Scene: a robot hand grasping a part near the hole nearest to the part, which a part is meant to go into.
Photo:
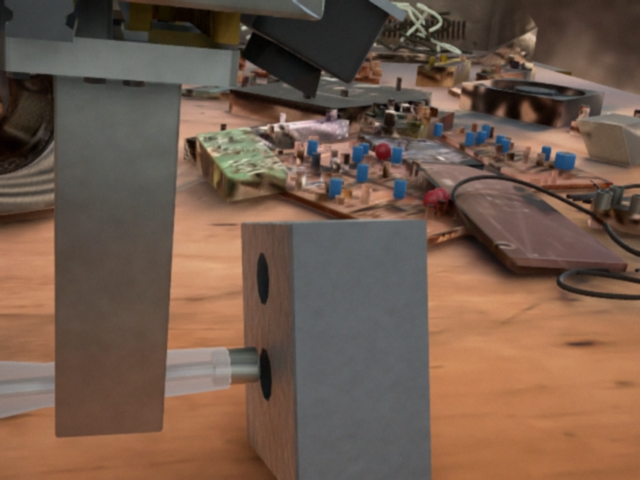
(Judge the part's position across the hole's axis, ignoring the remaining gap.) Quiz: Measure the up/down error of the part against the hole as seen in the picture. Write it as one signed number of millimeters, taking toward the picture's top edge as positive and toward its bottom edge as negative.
+2.6 mm
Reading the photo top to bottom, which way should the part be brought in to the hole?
Toward the bottom
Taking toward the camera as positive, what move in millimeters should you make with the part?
-3.7 mm
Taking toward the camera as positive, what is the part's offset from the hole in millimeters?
3.7 mm
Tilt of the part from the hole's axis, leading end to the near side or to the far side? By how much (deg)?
2° to the near side
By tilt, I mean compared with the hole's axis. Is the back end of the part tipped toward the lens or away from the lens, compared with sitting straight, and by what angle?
Away from the lens, 2°
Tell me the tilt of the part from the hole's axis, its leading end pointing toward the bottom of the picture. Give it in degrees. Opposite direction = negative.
-1
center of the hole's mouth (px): x=265, y=374
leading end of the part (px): x=257, y=364
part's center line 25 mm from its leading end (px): x=152, y=374
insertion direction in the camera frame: [0.95, -0.03, 0.30]
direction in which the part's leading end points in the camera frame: [0.96, -0.05, 0.27]
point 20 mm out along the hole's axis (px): x=184, y=381
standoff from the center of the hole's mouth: 2.7 mm
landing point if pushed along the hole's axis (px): x=268, y=363
